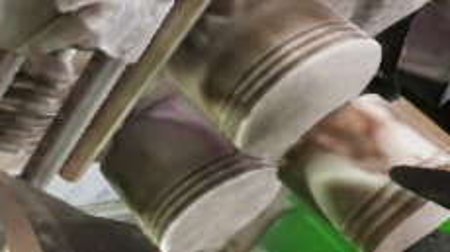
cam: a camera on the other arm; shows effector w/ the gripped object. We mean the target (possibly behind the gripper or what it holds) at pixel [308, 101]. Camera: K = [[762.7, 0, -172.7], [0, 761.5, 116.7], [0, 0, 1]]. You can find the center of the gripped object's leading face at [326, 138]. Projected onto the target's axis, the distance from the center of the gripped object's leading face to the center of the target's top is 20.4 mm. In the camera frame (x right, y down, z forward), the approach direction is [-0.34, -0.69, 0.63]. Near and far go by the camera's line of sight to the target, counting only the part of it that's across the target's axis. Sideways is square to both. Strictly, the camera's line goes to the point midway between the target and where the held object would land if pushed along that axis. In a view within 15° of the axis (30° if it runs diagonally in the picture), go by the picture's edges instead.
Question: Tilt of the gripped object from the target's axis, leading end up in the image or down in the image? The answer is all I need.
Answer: Down
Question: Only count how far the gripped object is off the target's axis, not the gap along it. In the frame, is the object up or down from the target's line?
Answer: It's down from the line in the frame.
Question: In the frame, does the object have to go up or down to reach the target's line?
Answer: It has to go up in the frame.
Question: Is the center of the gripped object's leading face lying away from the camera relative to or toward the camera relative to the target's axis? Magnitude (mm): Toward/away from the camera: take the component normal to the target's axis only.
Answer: Unclear from this view: probably between 5.0 mm toward and 6.0 mm away. I'd look again from closer, or from another side.
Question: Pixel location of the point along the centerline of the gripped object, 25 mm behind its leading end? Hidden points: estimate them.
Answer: [372, 176]
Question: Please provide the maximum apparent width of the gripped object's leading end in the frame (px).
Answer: 130
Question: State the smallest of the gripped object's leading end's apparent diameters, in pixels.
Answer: 36
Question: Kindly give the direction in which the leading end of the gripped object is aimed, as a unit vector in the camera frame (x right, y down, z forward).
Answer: [-0.42, -0.66, 0.62]
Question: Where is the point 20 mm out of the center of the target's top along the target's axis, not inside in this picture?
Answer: [339, 130]
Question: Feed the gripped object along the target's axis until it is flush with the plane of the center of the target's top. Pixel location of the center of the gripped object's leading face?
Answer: [294, 109]
